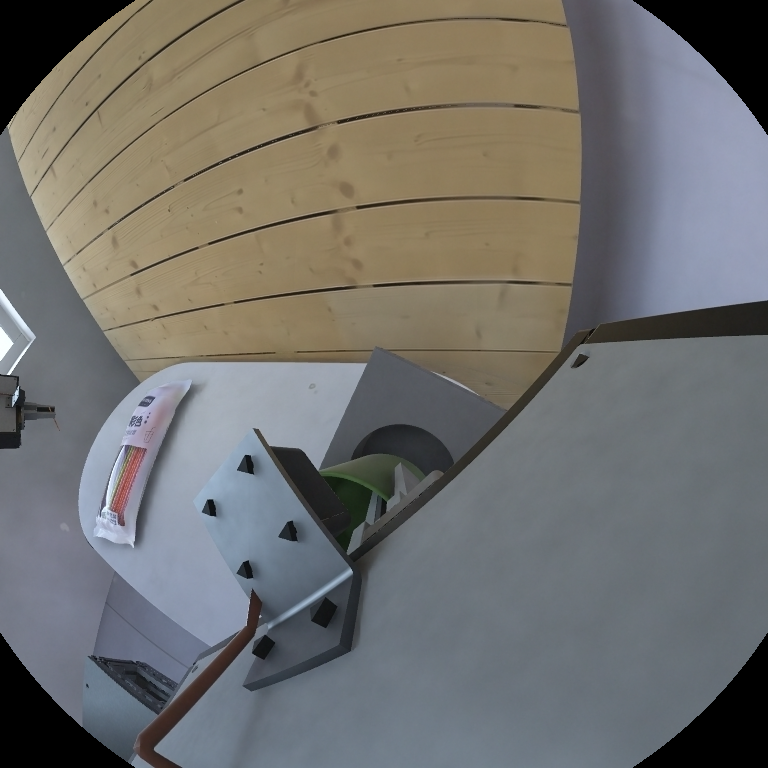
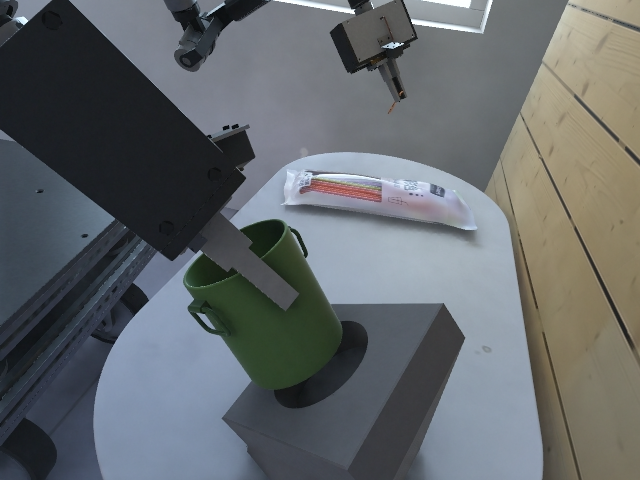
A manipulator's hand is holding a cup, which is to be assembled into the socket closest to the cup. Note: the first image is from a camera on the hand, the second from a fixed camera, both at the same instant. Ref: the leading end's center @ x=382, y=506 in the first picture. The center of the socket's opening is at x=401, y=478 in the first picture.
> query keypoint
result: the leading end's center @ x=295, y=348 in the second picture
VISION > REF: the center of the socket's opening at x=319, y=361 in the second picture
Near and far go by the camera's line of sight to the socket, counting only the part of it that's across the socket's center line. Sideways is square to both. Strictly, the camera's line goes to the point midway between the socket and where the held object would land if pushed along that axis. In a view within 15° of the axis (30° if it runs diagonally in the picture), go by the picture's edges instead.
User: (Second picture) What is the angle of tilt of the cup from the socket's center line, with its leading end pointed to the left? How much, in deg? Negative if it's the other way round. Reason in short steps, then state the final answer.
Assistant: Leading end at x=295, y=348
50 mm back along its center line: x=263, y=297
If it were straight, that would be at x=255, y=299
The difference has a component of 7.9 px to the right
At about 1.46 px/mm, that's 7.9 / 1.46 = 5.4 mm
Its tail end leans asin(5.4 / 50) = 6° that way, so its leading end points to the left
Answer: 6
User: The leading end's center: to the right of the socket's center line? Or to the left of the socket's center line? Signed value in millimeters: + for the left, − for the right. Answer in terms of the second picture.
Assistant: 7.8
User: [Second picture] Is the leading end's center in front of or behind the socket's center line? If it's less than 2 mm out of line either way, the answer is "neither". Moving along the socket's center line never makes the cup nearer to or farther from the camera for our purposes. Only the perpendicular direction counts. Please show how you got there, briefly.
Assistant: The second picture: leading end at x=295, y=348, socket at x=319, y=361
The first picture: leading end at x=382, y=506, socket at x=401, y=478
Let g be the gap along the axis, d the offset away from the second picture's camera, and s the offset to the right in the second picture
s ≈ -7.8 mm
In the second picture it looks 18.0 mm out along the axis: 0.85 g + 0.52 d + 0.01 s = 18.0
In the first picture it looks 24.1 mm out along the axis: 0.36 g + 0.87 d - 0.34 s = 24.1
Solving: g = 8.3 mm, d = 21.2 mm
Answer: behind
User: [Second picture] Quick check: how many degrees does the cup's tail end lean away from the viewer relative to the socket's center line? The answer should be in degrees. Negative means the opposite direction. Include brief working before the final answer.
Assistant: If it were straight, the cup would be seen about 62° from end-on
It's seen about 57° from end-on
Its tail end leans 62 - 57 = 5° toward the viewer, so its leading end points away from the viewer
Answer: -5
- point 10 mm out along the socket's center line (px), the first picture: x=398, y=482
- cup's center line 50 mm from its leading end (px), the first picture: x=360, y=528
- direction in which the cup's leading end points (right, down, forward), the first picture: [0.24, 0.12, 0.96]
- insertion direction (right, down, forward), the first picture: [0.24, -0.02, 0.97]
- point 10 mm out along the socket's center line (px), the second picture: x=311, y=351
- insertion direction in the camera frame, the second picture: [0.55, 0.77, 0.33]
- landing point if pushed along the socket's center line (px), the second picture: x=301, y=356
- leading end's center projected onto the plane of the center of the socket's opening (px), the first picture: x=385, y=502
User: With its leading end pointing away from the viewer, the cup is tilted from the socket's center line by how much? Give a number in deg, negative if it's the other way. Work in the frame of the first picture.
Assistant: 7
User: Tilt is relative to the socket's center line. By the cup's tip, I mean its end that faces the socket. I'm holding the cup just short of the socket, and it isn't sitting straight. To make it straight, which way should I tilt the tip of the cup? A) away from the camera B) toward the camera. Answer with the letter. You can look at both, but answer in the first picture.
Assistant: B
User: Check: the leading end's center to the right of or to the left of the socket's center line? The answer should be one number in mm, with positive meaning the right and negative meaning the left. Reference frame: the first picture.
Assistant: -0.4
